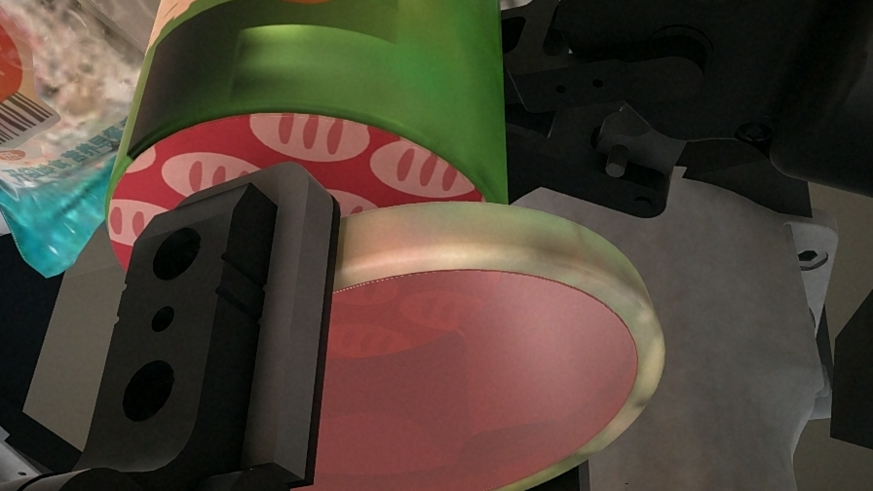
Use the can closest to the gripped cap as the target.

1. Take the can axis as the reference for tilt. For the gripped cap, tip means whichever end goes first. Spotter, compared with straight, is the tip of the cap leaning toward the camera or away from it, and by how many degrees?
Away from the camera, 3°

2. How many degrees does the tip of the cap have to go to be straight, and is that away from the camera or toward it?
3°, toward the camera

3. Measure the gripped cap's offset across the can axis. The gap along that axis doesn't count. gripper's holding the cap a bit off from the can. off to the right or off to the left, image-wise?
to the right

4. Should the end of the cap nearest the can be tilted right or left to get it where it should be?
right

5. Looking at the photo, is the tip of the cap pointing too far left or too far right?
It's pointing too far left.

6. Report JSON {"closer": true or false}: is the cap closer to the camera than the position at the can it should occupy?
{"closer": true}
